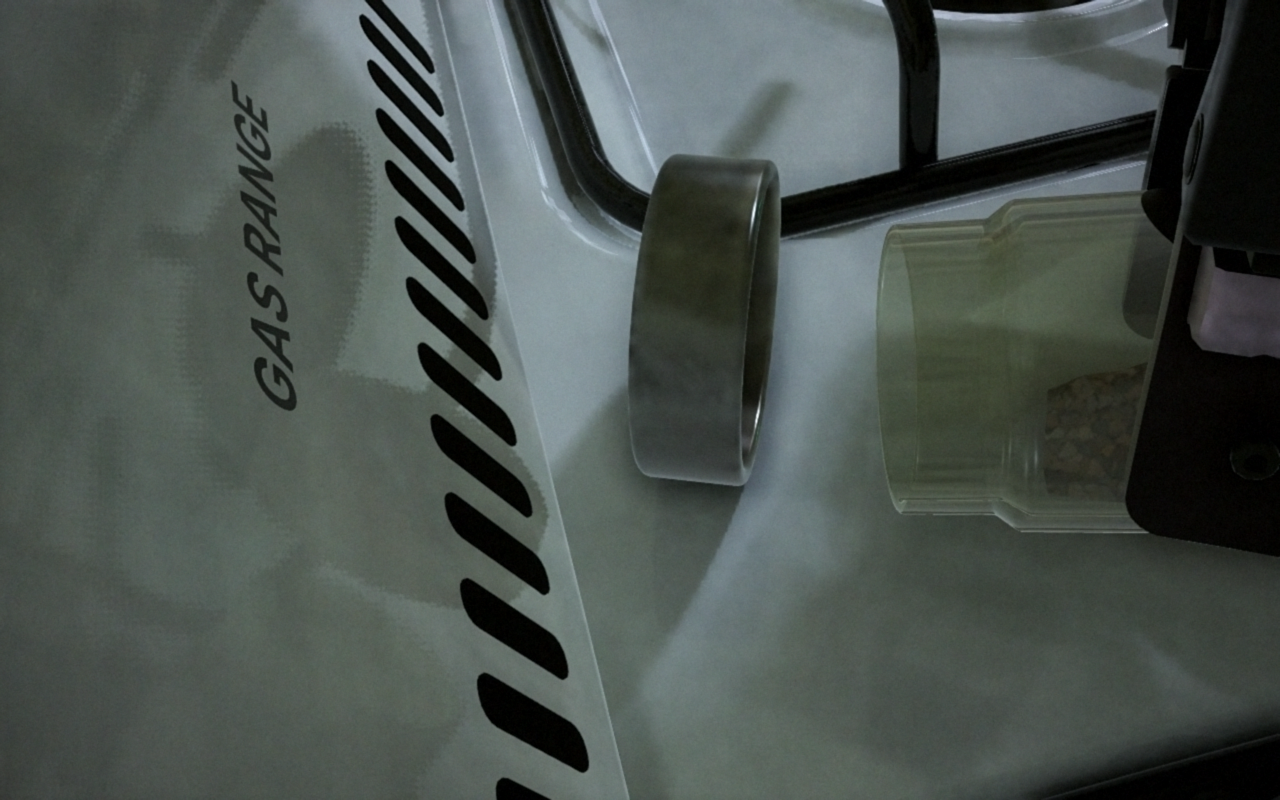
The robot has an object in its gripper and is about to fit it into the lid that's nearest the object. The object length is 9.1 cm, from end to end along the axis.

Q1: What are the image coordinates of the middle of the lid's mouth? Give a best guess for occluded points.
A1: (761, 324)
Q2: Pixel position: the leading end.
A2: (897, 369)
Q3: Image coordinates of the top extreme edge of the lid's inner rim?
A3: (774, 179)
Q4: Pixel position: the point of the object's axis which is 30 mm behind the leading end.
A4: (1139, 361)
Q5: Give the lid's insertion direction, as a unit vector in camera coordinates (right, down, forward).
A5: [-0.98, -0.09, 0.17]
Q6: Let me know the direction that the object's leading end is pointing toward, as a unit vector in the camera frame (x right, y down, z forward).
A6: [-0.95, 0.03, 0.32]
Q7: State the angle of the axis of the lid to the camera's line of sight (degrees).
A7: 85°
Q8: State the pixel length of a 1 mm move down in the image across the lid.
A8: 7.5
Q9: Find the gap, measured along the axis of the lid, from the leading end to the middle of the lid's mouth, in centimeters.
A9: 1.85 cm
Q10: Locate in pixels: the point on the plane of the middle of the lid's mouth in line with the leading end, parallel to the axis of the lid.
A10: (758, 357)
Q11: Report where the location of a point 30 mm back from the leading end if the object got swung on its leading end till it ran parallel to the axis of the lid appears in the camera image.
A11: (1135, 390)
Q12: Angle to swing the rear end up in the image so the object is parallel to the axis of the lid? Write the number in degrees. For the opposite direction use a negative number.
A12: -7
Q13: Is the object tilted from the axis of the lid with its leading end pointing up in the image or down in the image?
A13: Down
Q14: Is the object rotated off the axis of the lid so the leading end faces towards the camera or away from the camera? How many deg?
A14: Away, 9°
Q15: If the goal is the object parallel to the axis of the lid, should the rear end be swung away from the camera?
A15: Yes
